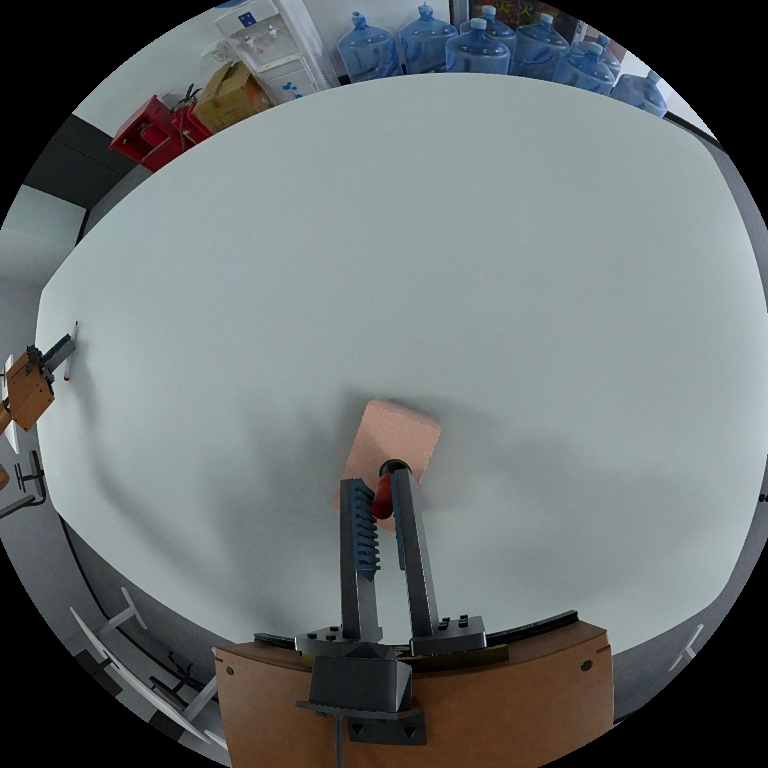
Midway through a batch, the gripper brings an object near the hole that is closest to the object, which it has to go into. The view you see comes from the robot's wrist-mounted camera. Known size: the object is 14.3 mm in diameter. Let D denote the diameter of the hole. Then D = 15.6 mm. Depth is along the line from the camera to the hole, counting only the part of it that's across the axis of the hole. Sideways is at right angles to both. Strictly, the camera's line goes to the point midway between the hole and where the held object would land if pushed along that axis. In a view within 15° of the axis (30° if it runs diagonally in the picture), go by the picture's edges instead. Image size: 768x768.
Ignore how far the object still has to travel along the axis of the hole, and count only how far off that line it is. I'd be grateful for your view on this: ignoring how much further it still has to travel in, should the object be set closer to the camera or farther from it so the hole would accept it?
closer

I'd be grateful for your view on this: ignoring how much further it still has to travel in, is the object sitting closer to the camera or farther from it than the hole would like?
farther
